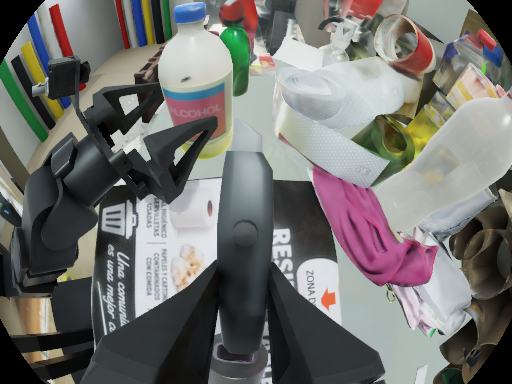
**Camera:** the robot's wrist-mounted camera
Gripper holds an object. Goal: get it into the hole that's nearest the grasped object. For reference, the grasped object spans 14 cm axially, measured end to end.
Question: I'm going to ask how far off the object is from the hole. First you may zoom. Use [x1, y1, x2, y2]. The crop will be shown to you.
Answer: [120, 194, 310, 384]
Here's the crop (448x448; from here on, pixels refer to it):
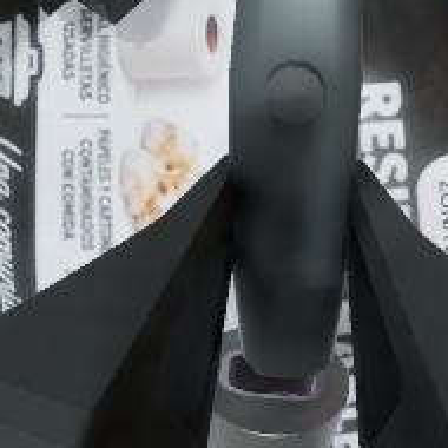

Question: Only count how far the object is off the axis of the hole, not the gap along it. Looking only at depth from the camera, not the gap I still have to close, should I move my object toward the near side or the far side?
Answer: Toward the far side.

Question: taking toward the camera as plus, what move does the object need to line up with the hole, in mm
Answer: -2.0 mm

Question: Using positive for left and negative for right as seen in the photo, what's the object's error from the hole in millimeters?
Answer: -3.8 mm

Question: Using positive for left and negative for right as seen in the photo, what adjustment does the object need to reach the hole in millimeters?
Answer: +3.8 mm

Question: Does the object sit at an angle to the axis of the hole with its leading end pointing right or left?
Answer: Right

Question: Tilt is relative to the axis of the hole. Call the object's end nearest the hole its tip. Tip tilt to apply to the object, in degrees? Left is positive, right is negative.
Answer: +5°

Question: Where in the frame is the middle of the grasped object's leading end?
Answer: (287, 365)

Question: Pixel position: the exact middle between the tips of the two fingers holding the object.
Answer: (293, 177)

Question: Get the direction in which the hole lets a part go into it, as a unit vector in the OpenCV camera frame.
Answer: [-0.13, 0.99, 0.10]

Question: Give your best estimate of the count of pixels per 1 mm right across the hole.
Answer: 3.4

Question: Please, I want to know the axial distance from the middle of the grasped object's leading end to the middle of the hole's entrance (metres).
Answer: 0.0085

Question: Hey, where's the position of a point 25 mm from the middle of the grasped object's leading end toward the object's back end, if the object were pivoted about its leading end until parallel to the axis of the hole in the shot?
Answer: (296, 309)

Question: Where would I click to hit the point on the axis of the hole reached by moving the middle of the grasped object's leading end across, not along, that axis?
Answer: (274, 358)

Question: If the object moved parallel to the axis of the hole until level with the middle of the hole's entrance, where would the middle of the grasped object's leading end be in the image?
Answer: (284, 381)
